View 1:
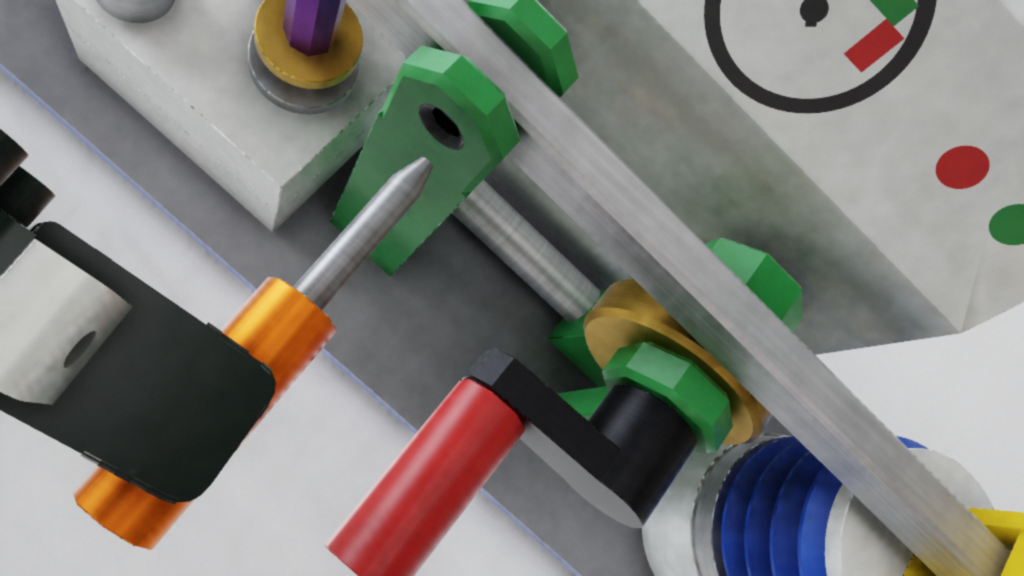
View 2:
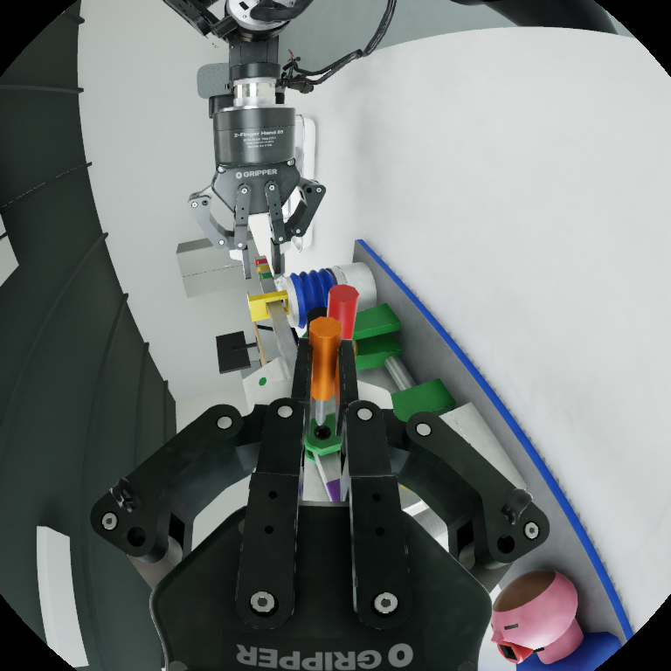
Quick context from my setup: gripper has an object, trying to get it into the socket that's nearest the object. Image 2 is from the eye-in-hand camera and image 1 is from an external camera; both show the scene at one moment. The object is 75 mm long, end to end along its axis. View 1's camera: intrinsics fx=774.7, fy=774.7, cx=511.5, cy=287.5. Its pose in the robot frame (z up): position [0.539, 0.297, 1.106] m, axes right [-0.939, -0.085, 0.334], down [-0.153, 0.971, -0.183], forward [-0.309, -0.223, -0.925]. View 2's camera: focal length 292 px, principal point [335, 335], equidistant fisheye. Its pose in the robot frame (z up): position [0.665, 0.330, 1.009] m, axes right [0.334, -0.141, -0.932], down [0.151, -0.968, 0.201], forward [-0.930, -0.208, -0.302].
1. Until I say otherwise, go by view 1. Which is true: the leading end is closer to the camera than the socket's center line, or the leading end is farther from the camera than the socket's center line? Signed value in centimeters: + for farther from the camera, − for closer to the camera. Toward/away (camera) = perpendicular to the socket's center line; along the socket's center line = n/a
-0.10
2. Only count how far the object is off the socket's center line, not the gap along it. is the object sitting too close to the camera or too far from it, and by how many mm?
too close to the camera, 1.0 mm
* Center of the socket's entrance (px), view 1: [441, 127]
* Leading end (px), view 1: [426, 162]
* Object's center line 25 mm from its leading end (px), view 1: [335, 266]
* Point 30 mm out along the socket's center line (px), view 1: [326, 241]
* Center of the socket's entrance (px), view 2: [322, 432]
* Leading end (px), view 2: [320, 423]
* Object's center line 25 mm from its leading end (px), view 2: [321, 399]
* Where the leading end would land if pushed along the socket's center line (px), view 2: [319, 429]
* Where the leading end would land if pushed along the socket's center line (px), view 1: [453, 136]
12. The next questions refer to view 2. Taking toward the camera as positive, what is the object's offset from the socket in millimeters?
-2.2 mm
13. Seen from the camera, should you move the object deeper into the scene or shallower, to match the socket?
Shallower
